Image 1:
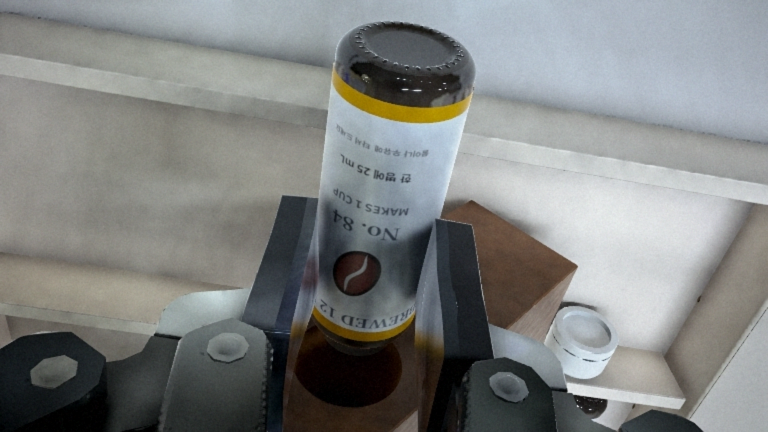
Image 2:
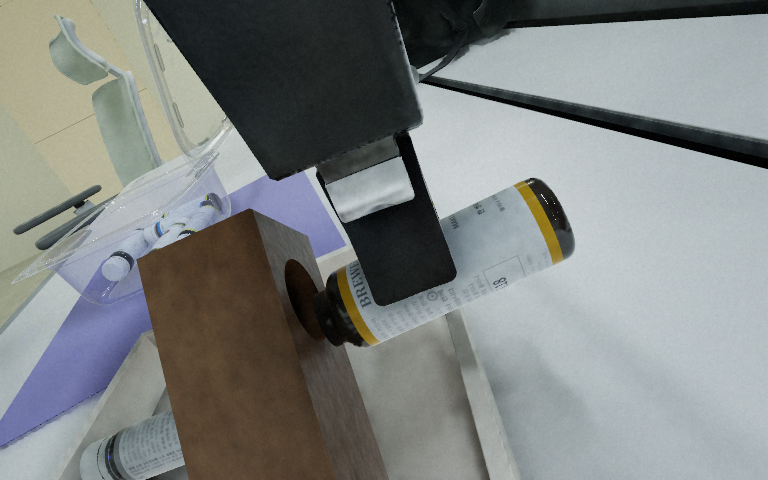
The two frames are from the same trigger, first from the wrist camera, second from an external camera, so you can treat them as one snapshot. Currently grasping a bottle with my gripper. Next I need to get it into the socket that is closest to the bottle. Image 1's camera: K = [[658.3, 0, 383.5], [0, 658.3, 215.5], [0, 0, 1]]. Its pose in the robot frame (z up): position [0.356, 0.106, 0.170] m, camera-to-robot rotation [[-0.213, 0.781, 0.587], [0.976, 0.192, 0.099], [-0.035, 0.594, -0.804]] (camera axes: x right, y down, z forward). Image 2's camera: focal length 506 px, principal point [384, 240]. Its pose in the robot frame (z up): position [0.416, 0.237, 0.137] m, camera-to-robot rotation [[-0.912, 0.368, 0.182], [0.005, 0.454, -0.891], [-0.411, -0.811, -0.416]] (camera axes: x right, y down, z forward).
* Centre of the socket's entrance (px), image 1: [347, 360]
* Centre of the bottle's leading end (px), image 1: [357, 327]
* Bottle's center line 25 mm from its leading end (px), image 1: [372, 246]
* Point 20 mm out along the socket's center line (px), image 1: [362, 295]
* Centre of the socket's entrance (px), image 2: [306, 299]
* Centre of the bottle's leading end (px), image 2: [327, 319]
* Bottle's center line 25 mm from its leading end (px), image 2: [407, 283]
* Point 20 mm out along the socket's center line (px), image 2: [372, 272]
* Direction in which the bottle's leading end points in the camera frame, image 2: [-0.89, 0.43, 0.14]
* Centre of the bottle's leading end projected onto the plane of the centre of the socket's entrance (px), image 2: [319, 322]
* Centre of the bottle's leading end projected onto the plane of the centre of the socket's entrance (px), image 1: [355, 335]

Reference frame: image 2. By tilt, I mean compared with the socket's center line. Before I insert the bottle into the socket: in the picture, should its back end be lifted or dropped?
Dropped

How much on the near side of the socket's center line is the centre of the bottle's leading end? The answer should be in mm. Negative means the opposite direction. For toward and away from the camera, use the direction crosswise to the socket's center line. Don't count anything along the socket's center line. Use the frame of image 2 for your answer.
-2.8

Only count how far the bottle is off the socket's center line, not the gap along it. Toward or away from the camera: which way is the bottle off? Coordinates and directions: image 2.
Away from the camera

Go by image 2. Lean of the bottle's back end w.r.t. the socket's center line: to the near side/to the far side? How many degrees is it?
0°

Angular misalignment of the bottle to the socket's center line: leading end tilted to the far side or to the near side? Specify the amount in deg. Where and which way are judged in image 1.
2° to the far side

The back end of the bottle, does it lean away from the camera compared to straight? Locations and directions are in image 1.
No
